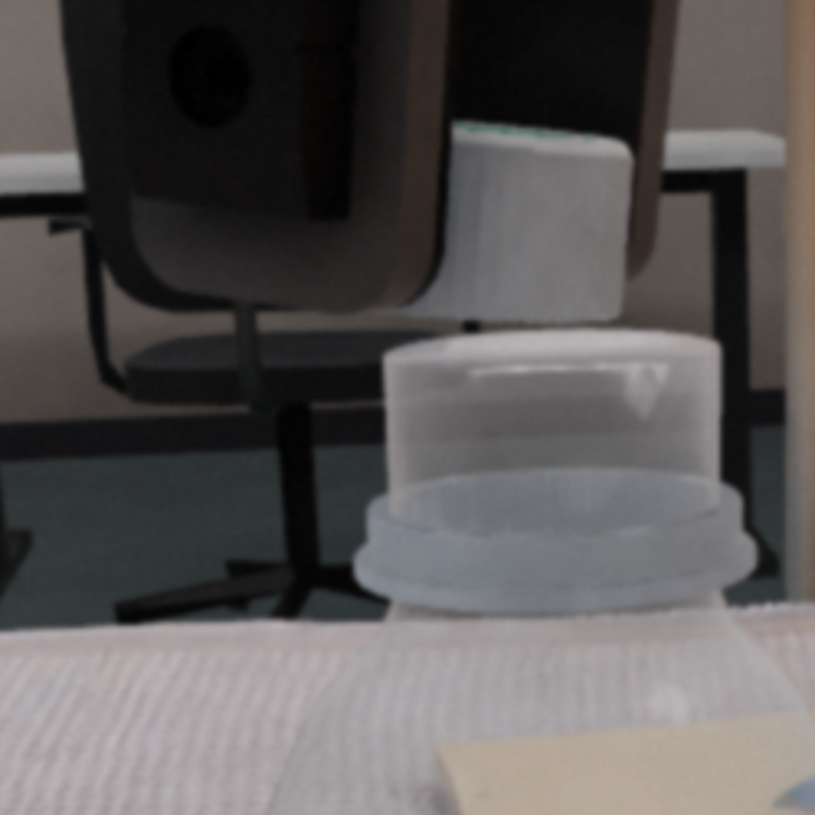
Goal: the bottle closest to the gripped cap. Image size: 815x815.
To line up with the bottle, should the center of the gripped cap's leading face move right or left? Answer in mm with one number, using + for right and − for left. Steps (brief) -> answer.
Lower end at (422, 298), bottle at (552, 349)
Gap along the axis ≈ 3.8 mm
Pushed straight on, it lands at (425, 347)
Its miss has a component of 126.4 px left
Scale that way ≈ 12.87 px/mm
Offset = 126.4 / 12.87 = 9.8 mm
So: 9.8
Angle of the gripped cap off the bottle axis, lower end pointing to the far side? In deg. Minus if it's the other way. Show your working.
If it were straight, the gripped cap would be seen about 84° from end-on
It's seen about 85° from end-on
Its back end leans 85 - 84 = 1° to the far side, so its lower end points to the near side
So: -1
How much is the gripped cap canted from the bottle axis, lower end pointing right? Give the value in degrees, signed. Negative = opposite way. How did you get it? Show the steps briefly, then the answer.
Lower end at (422, 298)
10 mm back along its center line: (429, 164)
If it were straight, that would be at (414, 163)
The difference has a component of 15.1 px right
At about 13.09 px/mm, that's 15.1 / 13.09 = 1.2 mm
Its back end leans asin(1.2 / 10) = 7° that way, so its lower end points left
So: -7
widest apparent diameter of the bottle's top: 338 px
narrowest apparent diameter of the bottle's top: 43 px
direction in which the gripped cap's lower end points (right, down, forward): [-0.09, 0.94, 0.33]
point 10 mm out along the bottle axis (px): (546, 214)
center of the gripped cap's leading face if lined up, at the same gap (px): (550, 299)
